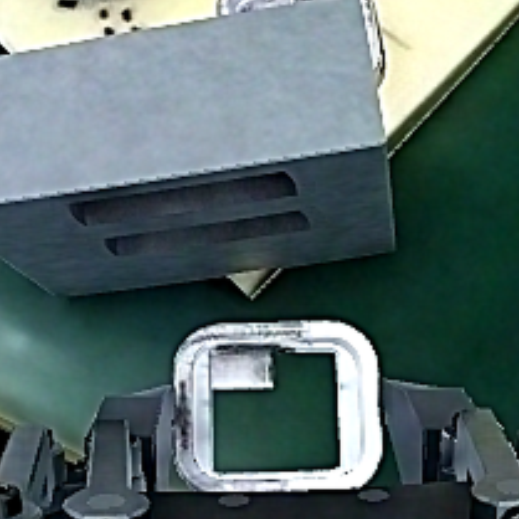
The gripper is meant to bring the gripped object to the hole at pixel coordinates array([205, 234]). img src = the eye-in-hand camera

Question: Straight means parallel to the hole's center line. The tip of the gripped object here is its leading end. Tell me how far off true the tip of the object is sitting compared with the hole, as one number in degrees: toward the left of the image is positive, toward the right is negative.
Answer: -4°

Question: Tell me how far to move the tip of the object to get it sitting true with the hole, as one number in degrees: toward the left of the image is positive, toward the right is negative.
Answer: 4°

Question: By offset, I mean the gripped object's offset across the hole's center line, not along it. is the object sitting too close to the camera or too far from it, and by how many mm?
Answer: too close to the camera, 11.8 mm

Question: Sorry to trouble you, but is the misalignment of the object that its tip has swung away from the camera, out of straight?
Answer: No

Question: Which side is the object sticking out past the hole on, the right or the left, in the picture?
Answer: right
